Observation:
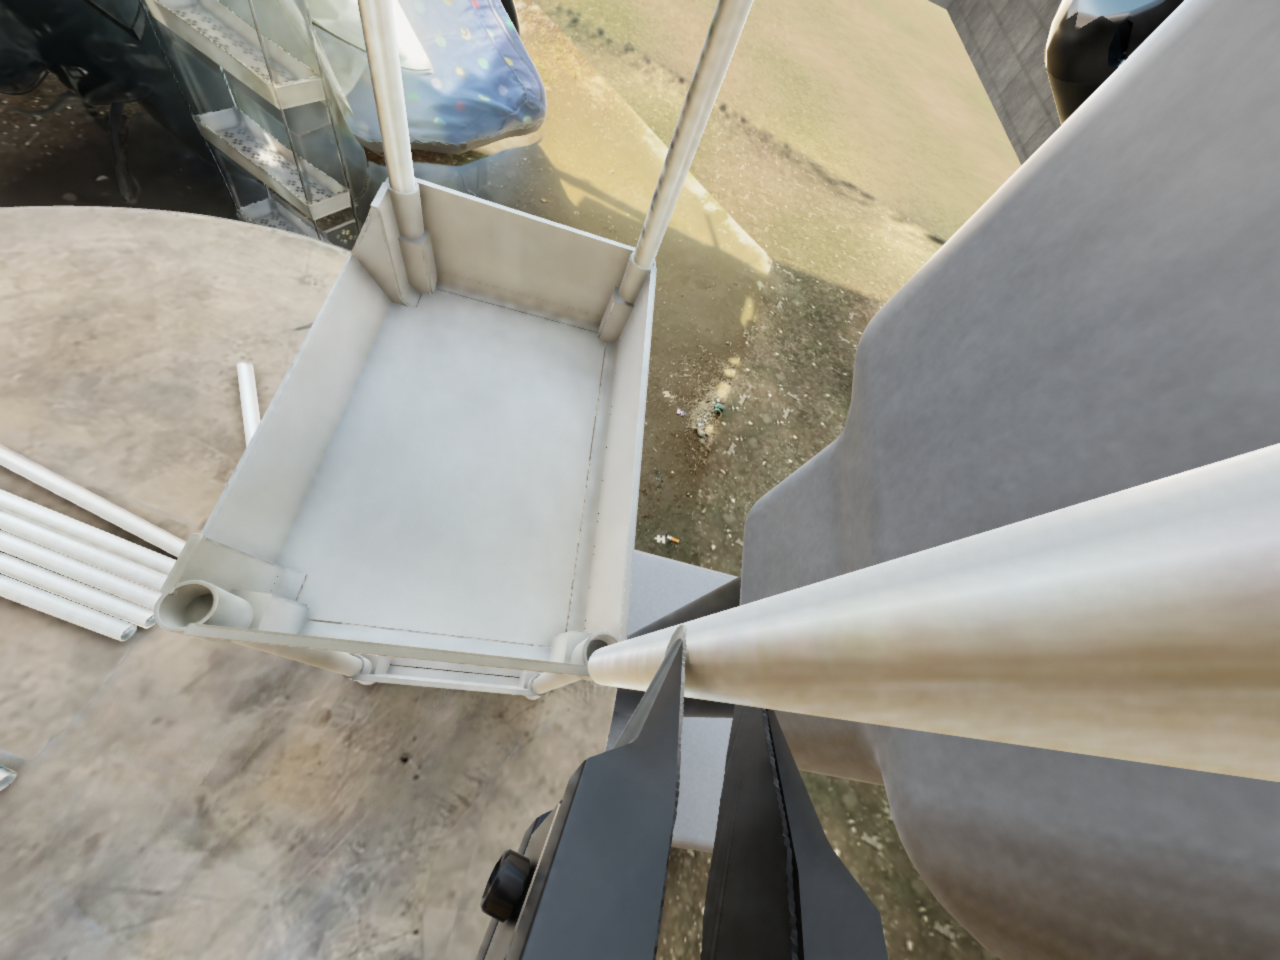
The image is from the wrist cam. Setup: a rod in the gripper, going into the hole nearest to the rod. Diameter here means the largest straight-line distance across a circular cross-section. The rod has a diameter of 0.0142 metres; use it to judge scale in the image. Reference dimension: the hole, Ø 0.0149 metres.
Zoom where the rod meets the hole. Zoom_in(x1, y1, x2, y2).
zoom_in(570, 600, 700, 730)
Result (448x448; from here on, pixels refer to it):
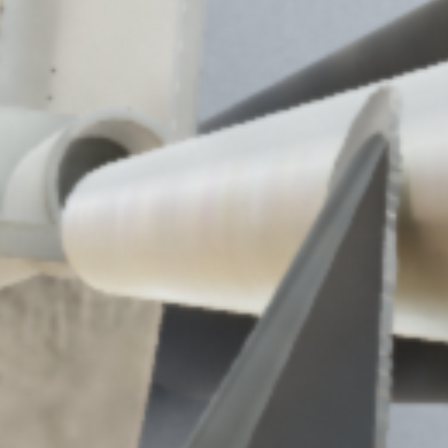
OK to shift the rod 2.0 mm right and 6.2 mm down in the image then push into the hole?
No. That move goes the wrong way. Swing the rod's rear end 3 degrees right and 4 degrees up in the image, pivoting on its leading end. Shift the rod 2.0 mm right and 6.2 mm up in the image. Then slide it straight in.
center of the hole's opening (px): (116, 182)
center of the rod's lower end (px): (121, 227)
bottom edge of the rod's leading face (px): (118, 294)
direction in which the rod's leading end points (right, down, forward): [-0.23, 0.37, 0.90]
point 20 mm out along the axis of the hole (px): (155, 163)
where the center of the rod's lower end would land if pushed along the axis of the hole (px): (99, 236)
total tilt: 5 degrees
